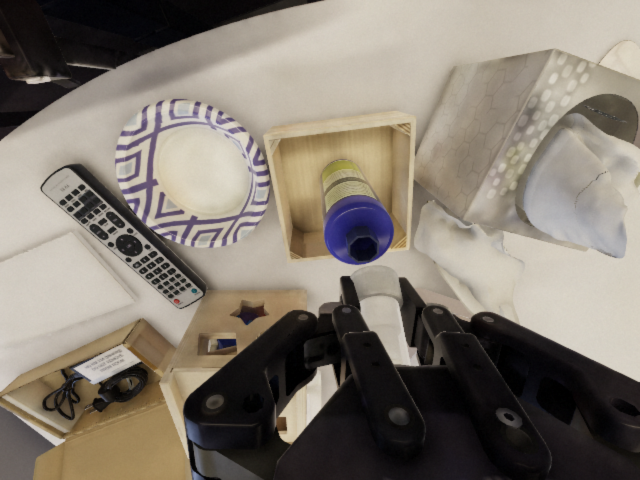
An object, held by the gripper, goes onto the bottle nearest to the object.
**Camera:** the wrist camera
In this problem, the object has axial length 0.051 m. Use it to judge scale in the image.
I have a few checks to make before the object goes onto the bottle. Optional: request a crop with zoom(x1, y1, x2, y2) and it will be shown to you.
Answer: zoom(250, 180, 450, 380)
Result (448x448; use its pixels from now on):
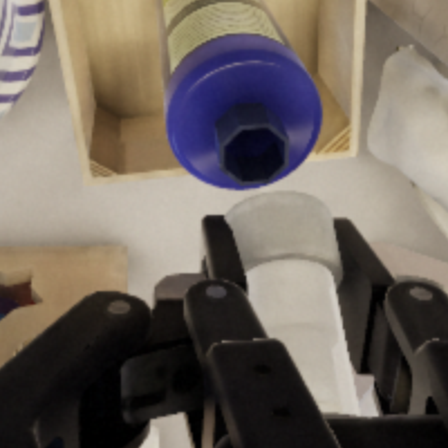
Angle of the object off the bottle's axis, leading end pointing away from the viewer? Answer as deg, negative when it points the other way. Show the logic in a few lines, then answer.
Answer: Leading end at [276, 223]
30 mm back along its center line: [292, 335]
If it were straight, that would be at [303, 306]
The difference has a component of 30.8 px away from the viewer
At about 3.38 px/mm, that's 30.8 / 3.38 = 9.1 mm
Its tail end leans asin(9.1 / 30) = 18° that way, so its leading end points toward the viewer
Answer: -18
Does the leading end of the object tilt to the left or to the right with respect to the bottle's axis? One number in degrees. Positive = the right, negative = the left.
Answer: 8
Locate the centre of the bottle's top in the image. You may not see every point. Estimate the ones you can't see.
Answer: [255, 155]
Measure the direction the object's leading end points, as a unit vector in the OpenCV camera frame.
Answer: [0.00, -0.74, 0.68]
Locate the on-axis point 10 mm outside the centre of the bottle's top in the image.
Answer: [260, 173]
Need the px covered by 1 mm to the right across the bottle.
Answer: 3.4
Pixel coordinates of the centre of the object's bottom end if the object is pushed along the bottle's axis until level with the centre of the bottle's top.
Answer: [255, 161]
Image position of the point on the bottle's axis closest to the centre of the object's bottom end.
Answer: [275, 216]
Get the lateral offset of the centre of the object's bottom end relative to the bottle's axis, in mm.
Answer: 2.1 mm
